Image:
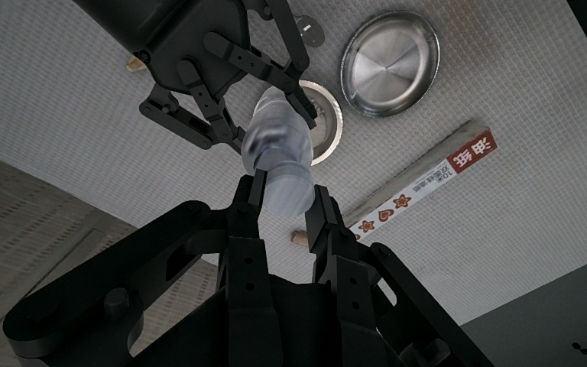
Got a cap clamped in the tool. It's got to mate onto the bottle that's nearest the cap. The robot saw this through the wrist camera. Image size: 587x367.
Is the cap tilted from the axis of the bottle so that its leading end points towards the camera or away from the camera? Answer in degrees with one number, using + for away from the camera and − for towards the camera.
-4
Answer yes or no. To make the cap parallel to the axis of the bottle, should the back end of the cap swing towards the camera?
yes
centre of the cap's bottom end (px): (288, 181)
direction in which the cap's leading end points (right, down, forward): [0.00, -0.59, 0.81]
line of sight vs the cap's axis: 36°
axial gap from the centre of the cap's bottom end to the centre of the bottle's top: 0.36 cm
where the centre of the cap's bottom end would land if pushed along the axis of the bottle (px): (288, 178)
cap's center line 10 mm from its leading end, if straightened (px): (288, 190)
